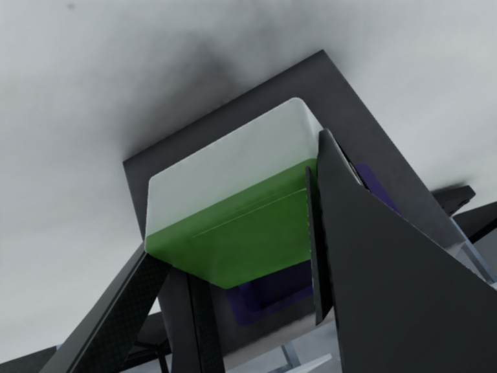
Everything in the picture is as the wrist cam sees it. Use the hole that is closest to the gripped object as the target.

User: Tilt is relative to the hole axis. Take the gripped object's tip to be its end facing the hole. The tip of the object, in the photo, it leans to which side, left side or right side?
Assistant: right
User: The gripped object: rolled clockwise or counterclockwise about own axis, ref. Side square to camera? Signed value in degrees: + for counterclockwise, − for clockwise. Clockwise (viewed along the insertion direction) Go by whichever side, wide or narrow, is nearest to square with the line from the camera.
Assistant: -36
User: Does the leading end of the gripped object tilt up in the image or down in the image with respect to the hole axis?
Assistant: down
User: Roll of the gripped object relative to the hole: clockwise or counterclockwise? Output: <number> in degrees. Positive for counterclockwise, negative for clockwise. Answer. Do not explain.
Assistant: -12
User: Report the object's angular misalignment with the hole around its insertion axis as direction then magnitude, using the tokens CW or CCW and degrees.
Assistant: CW 12
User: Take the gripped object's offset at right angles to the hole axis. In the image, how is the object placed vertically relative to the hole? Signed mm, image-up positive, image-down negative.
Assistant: +2.1 mm
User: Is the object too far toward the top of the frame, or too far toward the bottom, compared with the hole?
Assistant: Too far toward the top
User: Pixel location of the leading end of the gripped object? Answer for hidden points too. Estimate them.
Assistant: (287, 229)
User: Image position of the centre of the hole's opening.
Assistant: (304, 242)
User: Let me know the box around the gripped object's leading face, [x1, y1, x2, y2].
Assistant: [221, 165, 376, 291]
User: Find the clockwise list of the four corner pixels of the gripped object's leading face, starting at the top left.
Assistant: (221, 224), (351, 165), (376, 237), (225, 291)
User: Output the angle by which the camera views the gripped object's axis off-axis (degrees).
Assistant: 37
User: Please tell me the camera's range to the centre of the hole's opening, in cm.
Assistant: 13.0 cm
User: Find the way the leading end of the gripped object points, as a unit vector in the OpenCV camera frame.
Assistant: [0.55, 0.45, 0.70]
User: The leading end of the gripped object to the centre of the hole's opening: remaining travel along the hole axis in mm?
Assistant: 8.1 mm
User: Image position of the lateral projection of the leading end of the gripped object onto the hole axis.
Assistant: (299, 235)
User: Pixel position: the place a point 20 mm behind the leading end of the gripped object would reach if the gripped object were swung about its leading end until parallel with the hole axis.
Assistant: (271, 208)
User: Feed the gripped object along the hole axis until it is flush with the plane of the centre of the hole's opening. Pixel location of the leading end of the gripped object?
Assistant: (292, 236)
